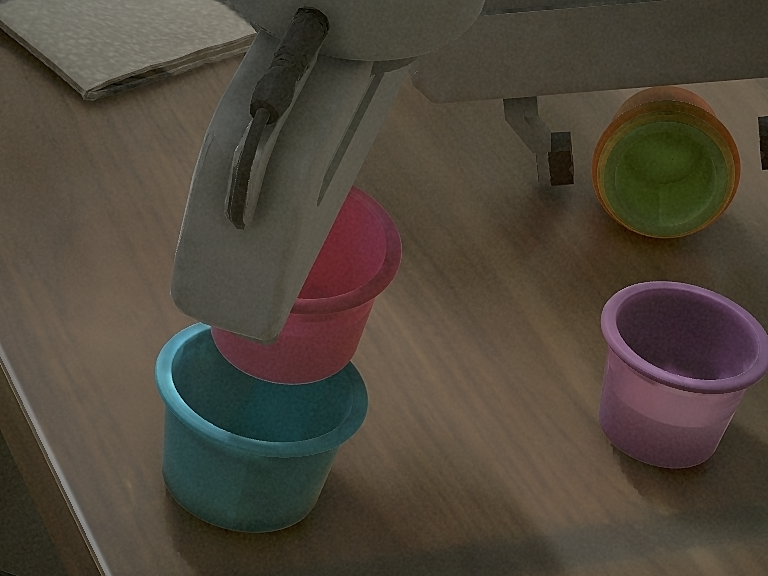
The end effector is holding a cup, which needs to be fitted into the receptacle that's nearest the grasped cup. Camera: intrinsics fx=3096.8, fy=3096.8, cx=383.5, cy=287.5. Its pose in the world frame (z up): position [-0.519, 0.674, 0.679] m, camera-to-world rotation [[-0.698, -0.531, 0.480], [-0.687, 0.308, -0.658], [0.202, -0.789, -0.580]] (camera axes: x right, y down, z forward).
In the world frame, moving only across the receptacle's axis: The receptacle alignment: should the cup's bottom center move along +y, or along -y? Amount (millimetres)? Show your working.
Move right ≈ -3.3 mm, along [-0.79, -0.62, 0.00]
Move to the far side ≈ -20.8 mm, along [0.62, -0.79, 0.00]
y: -3.3 × -0.62 + -20.8 × -0.79 = 18.5 mm
Final answer: 18.5 mm +y

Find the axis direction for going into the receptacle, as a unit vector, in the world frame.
[0.00, 0.00, -1.00]

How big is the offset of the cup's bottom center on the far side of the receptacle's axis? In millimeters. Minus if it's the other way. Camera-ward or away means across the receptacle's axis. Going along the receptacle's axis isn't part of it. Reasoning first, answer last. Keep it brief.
Bottom at [284, 332], receptacle at [263, 381]
Gap along the axis ≈ 6.9 mm
Pushed straight in, it lands at [280, 348]
Its miss has a component of 36.0 px to the far side
Scale that way ≈ 1.73 px/mm
Offset = 36.0 / 1.73 = 20.8 mm
Final answer: 20.8

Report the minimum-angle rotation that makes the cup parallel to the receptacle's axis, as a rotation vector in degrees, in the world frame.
[8, 2, 0]

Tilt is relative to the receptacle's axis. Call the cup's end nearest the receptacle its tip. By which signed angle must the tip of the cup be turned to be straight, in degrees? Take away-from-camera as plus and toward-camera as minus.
-8°

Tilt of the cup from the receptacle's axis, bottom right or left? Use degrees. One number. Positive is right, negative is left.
3

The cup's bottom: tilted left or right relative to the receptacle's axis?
right

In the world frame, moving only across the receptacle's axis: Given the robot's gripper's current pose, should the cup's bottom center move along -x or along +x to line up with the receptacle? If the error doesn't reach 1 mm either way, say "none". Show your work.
Move right ≈ -3.3 mm, along [-0.79, -0.62, 0.00]
Move to the far side ≈ -20.8 mm, along [0.62, -0.79, 0.00]
x: -3.3 × -0.79 + -20.8 × 0.62 = -10.3 mm
Final answer: -x

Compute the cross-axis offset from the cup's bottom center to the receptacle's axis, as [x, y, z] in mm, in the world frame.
[-10.2, 18.4, 0.0]

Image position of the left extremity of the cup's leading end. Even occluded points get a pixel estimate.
[211, 318]

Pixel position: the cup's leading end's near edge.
[272, 384]

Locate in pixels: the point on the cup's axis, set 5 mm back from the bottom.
[285, 322]

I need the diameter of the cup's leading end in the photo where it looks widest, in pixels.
148

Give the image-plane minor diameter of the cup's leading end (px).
103

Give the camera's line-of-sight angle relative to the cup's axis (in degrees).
46

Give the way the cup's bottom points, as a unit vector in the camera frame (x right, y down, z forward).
[-0.13, 0.72, 0.68]

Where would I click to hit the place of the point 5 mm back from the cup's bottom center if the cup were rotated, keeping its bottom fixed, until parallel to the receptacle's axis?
[286, 321]
